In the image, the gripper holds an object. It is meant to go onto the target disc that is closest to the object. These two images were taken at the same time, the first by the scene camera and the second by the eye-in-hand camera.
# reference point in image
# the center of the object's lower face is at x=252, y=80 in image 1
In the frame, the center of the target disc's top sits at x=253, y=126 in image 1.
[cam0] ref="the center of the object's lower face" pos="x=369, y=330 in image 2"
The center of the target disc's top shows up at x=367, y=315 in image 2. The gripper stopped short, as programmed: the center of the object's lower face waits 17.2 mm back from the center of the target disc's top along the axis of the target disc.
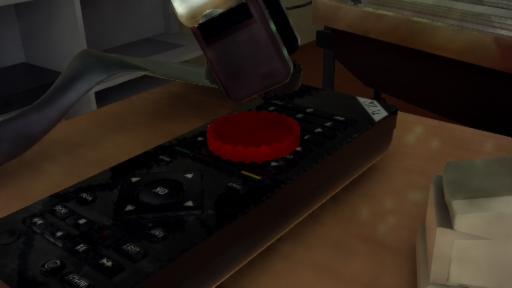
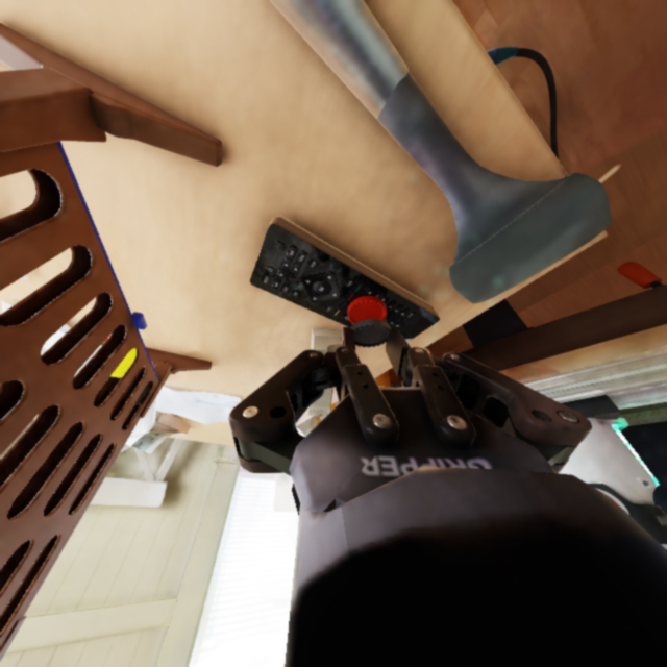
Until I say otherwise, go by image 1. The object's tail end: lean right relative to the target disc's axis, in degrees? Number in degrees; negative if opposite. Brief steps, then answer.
Leading end at x=252, y=80
10 mm back along its center line: x=255, y=51
If it were straight, that would be at x=251, y=51
The difference has a component of 3.6 px right
At about 2.99 px/mm, that's 3.6 / 2.99 = 1.2 mm
Its tail end leans asin(1.2 / 10) = 7° that way, so its leading end points left
Final answer: 7
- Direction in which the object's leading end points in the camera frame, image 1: [-0.10, 0.90, 0.43]
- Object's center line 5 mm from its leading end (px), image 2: x=369, y=336
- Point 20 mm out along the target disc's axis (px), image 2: x=369, y=333
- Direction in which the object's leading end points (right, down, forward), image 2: [0.01, -0.84, 0.55]
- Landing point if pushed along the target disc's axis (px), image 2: x=367, y=315
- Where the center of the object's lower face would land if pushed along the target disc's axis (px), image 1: x=253, y=126

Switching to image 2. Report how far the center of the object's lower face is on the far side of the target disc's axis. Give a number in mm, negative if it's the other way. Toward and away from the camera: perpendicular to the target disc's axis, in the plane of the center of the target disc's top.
0.3
